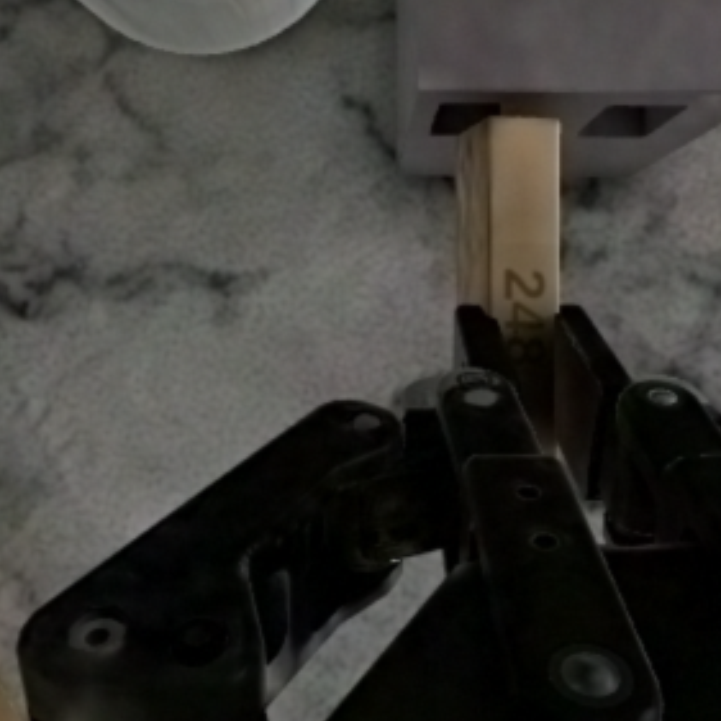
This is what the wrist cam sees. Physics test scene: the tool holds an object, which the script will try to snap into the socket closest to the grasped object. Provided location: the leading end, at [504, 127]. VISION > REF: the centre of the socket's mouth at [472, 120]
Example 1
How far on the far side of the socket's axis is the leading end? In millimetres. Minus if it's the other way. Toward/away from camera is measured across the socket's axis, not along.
-7.4
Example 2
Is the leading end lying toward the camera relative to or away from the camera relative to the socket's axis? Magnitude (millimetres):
Toward, 7.4 mm
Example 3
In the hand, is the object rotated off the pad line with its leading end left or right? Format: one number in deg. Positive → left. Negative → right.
-0.7
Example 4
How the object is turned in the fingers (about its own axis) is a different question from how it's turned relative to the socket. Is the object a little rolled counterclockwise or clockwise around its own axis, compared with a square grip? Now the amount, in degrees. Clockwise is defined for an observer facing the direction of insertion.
Clockwise, 7.2°
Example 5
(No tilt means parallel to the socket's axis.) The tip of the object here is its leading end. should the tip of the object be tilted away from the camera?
yes
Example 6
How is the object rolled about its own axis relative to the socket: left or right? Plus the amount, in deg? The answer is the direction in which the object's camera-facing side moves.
Right, 7.8°
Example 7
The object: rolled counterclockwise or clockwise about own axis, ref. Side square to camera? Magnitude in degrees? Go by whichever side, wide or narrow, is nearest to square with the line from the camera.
Clockwise, 17.5°
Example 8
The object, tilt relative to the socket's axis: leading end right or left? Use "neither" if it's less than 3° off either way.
neither
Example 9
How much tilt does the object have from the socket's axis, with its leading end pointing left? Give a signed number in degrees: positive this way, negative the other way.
-0.8
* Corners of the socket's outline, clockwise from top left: [439, 102], [523, 103], [499, 136], [428, 135]
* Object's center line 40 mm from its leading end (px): [501, 327]
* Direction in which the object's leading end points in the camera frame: [0.01, -1.00, -0.04]
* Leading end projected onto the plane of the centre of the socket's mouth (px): [504, 110]
